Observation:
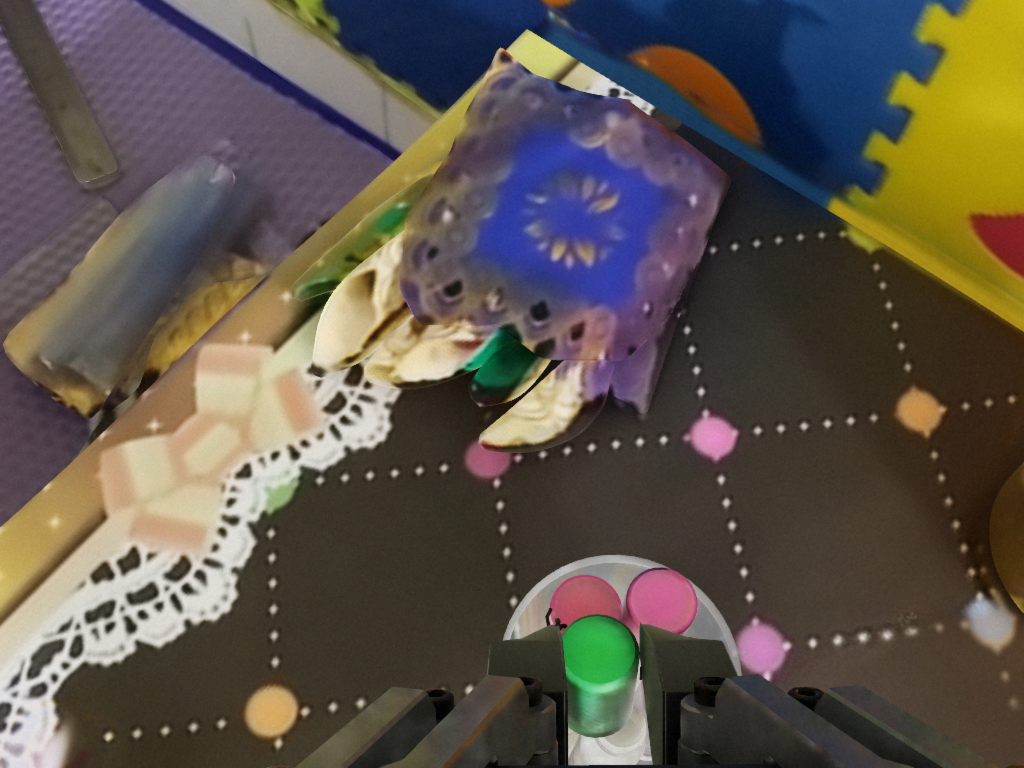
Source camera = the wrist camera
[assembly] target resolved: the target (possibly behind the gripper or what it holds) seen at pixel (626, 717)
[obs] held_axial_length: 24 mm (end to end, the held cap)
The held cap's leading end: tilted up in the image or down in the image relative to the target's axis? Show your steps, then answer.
Leading end at (594, 700)
20 mm back along its center line: (597, 657)
If it were straight, that would be at (604, 678)
The difference has a component of 21.8 px up in the image
At about 5.1 px/mm, that's 21.8 / 5.1 = 4.3 mm
Its back end leans asin(4.3 / 20) = 12° that way, so its leading end points down in the image
=> Down
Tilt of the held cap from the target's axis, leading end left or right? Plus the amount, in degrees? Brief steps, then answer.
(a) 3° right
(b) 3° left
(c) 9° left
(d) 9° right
Leading end at (594, 700)
20 mm back along its center line: (597, 657)
If it were straight, that would be at (604, 678)
The difference has a component of 5.7 px left
At about 5.07 px/mm, that's 5.7 / 5.07 = 1.1 mm
Its back end leans asin(1.1 / 20) = 3° that way, so its leading end points right
=> a
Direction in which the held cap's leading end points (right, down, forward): [0.03, 0.64, 0.77]
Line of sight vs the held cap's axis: 24°
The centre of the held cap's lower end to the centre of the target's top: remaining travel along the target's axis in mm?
Can't tell exactly when looking along the axis: about 14 to 41 mm. A look from the side would settle it.
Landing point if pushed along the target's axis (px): (587, 716)
